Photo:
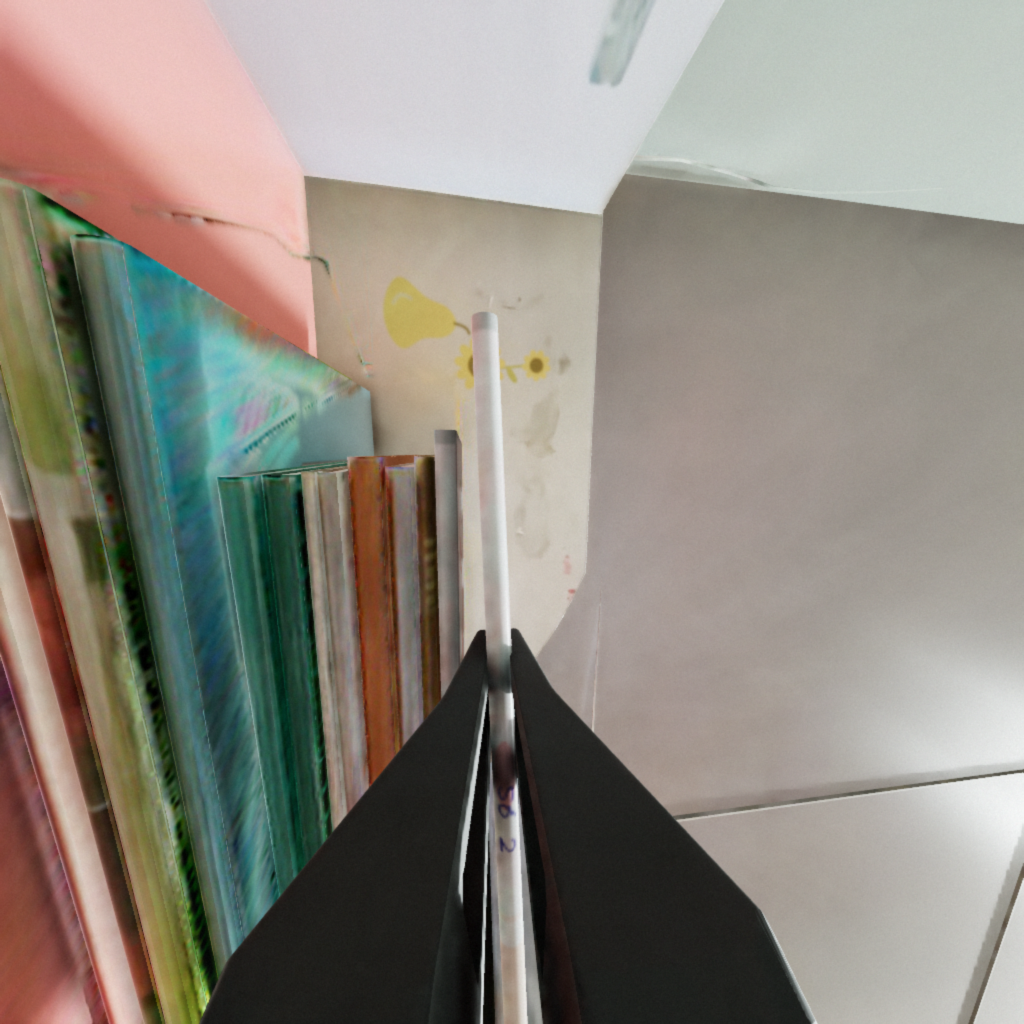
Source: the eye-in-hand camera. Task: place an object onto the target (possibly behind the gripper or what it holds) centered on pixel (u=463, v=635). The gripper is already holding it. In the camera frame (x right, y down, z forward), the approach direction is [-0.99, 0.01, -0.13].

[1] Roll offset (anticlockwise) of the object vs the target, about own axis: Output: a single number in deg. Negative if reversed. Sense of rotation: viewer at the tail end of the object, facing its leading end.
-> -7
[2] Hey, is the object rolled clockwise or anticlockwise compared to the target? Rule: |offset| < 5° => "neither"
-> clockwise
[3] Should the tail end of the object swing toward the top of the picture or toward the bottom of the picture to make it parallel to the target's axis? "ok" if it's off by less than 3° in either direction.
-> ok
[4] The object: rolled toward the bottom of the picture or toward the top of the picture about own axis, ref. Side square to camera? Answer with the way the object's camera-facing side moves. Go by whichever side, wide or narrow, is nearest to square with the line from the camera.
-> down
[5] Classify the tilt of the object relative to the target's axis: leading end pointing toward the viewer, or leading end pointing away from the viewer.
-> away
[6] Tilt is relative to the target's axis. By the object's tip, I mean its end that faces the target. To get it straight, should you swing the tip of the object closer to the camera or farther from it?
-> closer
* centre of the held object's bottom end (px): (492, 629)
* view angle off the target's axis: 89°
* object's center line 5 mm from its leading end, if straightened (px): (503, 629)
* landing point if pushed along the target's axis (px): (463, 631)
